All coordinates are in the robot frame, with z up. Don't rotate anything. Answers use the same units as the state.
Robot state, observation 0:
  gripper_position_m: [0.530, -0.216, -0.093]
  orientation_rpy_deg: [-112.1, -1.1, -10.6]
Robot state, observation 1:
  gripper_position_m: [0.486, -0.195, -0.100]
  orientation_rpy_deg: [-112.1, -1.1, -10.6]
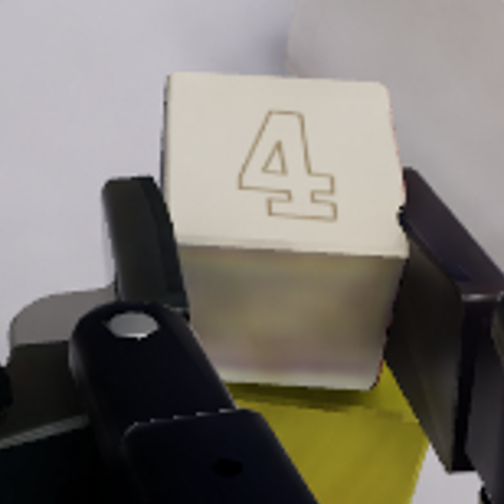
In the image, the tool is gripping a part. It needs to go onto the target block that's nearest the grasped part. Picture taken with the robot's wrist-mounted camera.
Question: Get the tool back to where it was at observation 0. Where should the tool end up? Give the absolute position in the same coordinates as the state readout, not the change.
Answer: [0.530, -0.216, -0.093]
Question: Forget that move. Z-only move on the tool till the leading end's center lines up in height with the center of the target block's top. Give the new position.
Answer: [0.486, -0.195, -0.107]
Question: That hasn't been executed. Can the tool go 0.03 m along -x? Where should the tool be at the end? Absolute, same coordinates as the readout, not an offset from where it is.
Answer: [0.456, -0.195, -0.100]
